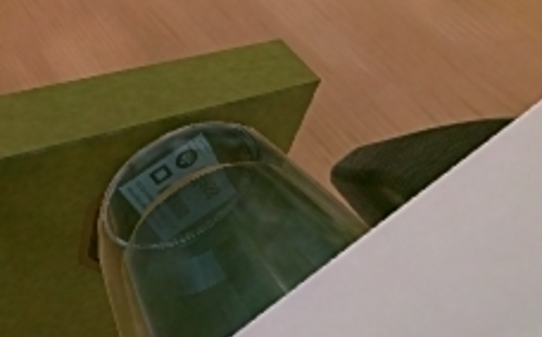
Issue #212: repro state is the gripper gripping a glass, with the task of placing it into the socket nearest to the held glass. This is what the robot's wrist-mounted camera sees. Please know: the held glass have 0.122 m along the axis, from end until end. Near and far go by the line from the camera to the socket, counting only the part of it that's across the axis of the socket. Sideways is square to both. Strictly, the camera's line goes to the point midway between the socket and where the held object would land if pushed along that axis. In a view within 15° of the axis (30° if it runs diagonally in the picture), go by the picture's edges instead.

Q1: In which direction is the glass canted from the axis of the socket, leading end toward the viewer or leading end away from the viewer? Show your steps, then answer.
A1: If it were straight, the glass would be seen about 60° from end-on
It's seen about 55° from end-on
Its back end leans 60 - 55 = 5° toward the viewer, so its leading end points away from the viewer
Answer: Away
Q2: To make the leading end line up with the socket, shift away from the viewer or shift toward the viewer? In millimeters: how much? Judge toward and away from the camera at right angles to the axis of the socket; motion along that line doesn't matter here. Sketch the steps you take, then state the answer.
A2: Leading end at (178, 187), socket at (177, 205)
Gap along the axis ≈ 4.3 mm
Pushed straight in, it lands at (170, 176)
Its miss has a component of 27.9 px toward the viewer
Scale that way ≈ 1.76 px/mm
Offset = 27.9 / 1.76 = 15.9 mm
Answer: 15.9 mm away
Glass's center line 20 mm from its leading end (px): (214, 241)
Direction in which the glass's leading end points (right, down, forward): [-0.44, -0.64, 0.62]
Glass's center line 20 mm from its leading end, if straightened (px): (217, 242)
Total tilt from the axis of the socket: 5°
